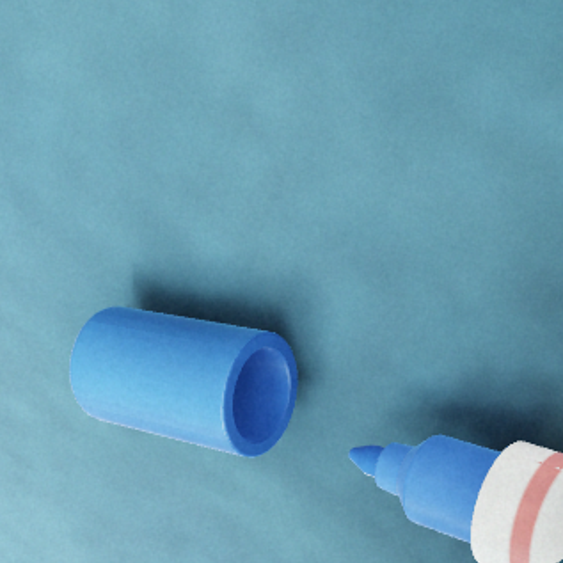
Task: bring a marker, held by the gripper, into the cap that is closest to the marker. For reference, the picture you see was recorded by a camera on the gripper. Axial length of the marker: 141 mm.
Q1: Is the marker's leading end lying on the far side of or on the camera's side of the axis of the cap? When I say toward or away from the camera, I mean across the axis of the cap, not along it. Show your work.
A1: Leading end at x=350, y=452, cap at x=262, y=395
Gap along the axis ≈ 13.0 mm
Pushed straight in, it lands at x=279, y=436
Its miss has a component of 25.2 px away from the camera
Scale that way ≈ 3.72 px/mm
Offset = 25.2 / 3.72 = 6.8 mm
Answer: far side
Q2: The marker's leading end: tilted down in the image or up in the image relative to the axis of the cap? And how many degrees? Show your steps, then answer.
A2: Leading end at x=350, y=452
20 mm back along its center line: x=467, y=491
If it were straight, that would be at x=471, y=480
The difference has a component of 11.4 px down in the image
At about 7.14 px/mm, that's 11.4 / 7.14 = 1.6 mm
Its back end leans asin(1.6 / 20) = 5° that way, so its leading end points up in the image
Answer: up, 5 degrees
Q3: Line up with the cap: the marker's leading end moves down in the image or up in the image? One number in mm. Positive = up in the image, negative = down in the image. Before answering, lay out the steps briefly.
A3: Leading end at x=350, y=452, cap at x=262, y=395
Gap along the axis ≈ 13.0 mm
Pushed straight in, it lands at x=279, y=436
Its miss has a component of 36.2 px down in the image
Scale that way ≈ 6.62 px/mm
Offset = 36.2 / 6.62 = 5.5 mm
Answer: 5.5
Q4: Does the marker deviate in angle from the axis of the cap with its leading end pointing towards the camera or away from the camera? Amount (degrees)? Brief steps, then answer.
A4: If it were straight, the marker would be seen about 60° from end-on
It's seen about 60° from end-on
Its back end leans 60 - 60 = 0°
Answer: 0 degrees
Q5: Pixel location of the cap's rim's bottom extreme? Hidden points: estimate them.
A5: x=252, y=441
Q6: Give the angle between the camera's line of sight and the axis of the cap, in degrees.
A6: 55 degrees
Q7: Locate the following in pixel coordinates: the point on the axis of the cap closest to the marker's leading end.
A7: x=335, y=411
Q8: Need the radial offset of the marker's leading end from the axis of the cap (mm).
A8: 8.7 mm
